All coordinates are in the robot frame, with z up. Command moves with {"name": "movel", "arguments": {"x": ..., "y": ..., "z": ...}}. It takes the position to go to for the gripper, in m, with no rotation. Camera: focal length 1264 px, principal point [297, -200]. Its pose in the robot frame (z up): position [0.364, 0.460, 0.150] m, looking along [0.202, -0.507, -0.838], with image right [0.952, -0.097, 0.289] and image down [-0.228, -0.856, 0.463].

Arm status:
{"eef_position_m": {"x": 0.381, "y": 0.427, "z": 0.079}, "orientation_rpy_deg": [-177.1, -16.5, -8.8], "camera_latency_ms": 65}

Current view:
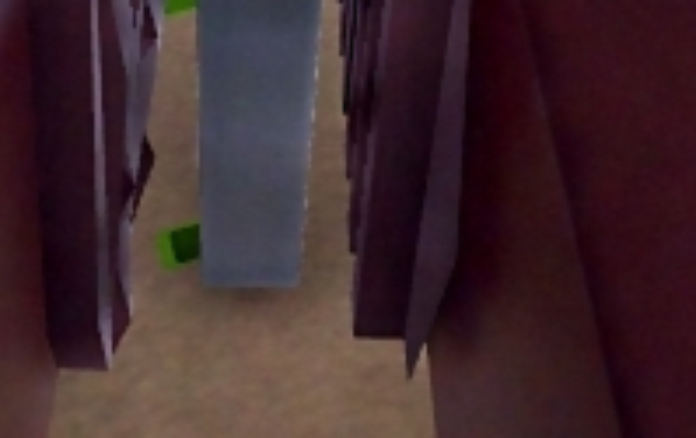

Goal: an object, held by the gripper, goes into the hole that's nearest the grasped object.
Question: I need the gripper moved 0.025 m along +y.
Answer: {"name": "movel", "arguments": {"x": 0.381, "y": 0.452, "z": 0.079}}
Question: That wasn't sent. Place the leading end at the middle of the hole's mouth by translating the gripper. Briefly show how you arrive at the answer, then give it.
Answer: Now at {"x": 0.381, "y": 0.427, "z": 0.079}
Move by {"x": -0.001, "y": -0.001, "z": -0.007}
x: 0.381 - 0.001 = 0.380
y: 0.427 - 0.001 = 0.426
z: 0.079 - 0.007 = 0.072
Final answer: {"name": "movel", "arguments": {"x": 0.380, "y": 0.426, "z": 0.072}}
